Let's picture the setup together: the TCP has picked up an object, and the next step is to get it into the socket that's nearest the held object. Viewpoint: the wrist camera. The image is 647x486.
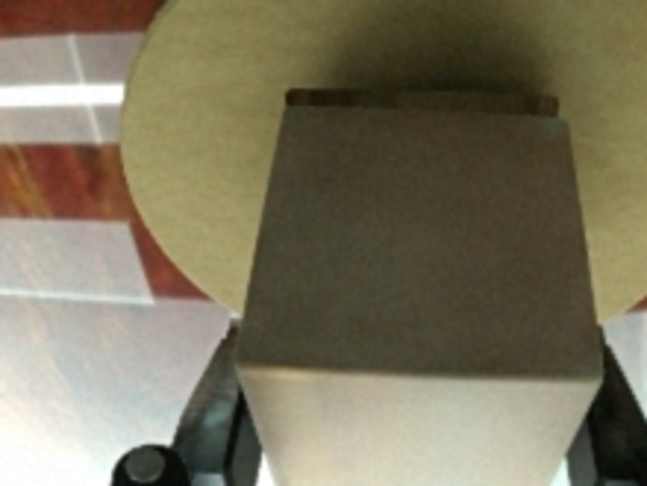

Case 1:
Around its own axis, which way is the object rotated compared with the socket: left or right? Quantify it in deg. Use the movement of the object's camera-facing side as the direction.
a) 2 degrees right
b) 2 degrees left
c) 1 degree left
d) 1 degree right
a
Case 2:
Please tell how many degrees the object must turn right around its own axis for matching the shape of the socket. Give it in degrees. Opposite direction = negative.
-2
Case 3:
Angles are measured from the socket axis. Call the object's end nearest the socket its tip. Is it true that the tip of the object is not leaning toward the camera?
No
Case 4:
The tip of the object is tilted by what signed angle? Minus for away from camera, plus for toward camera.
+4°
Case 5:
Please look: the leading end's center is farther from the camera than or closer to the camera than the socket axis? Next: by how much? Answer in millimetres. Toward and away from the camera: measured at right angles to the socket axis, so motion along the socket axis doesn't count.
closer, 3.4 mm
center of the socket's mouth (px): (420, 192)
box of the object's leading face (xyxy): [283, 101, 569, 283]
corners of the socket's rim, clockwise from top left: (283, 88), (560, 96), (529, 277), (307, 271)
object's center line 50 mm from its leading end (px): (415, 406)
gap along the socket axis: 7.0 mm
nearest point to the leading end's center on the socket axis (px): (419, 213)
